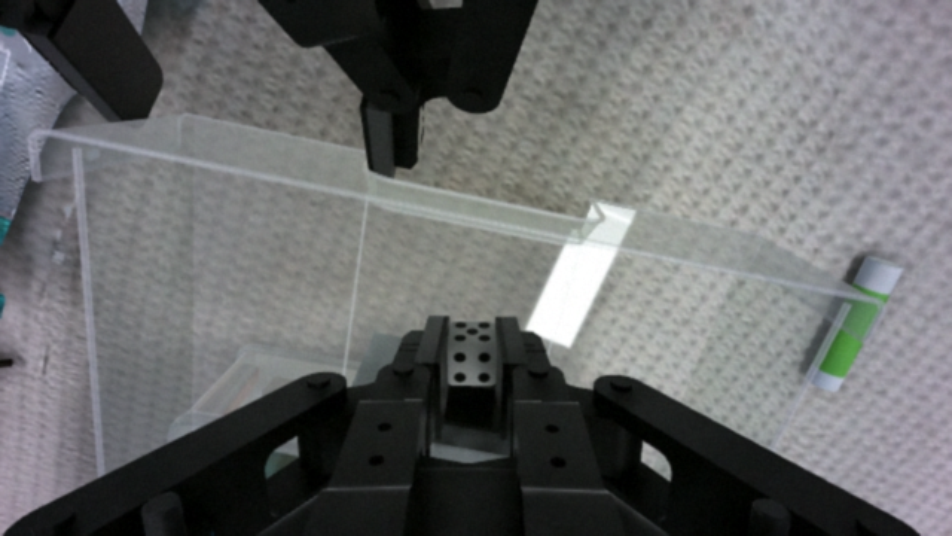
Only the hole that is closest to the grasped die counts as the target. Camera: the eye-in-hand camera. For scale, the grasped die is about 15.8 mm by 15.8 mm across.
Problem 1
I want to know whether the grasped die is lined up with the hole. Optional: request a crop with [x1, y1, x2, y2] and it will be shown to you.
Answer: [390, 290, 570, 470]
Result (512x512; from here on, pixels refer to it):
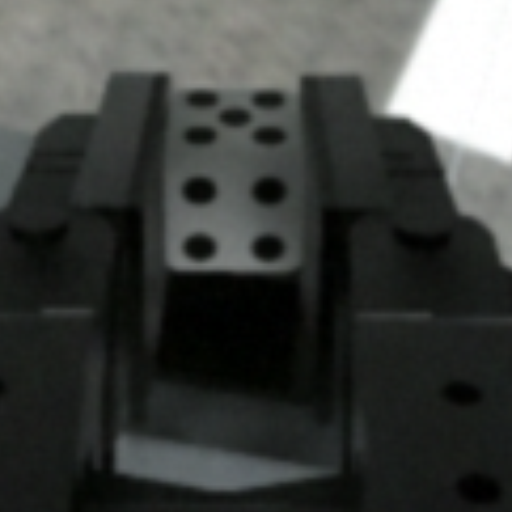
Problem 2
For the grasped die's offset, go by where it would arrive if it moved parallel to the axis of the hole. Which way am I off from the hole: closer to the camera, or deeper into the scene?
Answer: Deeper into the scene.
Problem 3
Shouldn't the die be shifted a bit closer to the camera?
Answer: Yes
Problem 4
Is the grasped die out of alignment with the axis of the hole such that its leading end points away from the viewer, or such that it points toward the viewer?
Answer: Away
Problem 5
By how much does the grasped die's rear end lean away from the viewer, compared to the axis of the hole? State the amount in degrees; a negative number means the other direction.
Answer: -5.9
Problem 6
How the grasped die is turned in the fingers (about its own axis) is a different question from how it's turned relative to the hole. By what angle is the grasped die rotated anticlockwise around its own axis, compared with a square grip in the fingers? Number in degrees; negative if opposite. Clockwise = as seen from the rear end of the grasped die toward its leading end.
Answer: 0.4
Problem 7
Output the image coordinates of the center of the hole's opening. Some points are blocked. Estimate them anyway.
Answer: [223, 321]
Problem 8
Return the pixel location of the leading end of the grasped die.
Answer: [234, 234]
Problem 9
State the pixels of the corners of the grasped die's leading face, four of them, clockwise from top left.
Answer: [170, 194], [299, 195], [304, 278], [163, 277]
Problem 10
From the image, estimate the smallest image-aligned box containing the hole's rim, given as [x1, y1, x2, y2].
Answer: [125, 252, 316, 397]
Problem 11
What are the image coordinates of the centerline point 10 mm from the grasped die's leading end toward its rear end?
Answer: [234, 161]
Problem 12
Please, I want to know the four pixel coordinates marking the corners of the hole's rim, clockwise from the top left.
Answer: [140, 252], [308, 284], [316, 397], [125, 363]
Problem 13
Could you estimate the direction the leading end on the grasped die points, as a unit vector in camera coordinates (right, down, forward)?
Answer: [-0.01, 0.91, 0.42]
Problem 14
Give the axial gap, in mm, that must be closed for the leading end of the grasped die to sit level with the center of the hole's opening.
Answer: 7.6 mm
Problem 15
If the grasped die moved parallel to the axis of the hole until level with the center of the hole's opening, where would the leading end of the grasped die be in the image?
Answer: [220, 289]
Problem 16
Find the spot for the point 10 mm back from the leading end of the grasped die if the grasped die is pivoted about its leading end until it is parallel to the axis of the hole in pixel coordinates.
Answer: [253, 159]
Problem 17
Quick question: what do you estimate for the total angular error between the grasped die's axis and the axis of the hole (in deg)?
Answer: 12.6
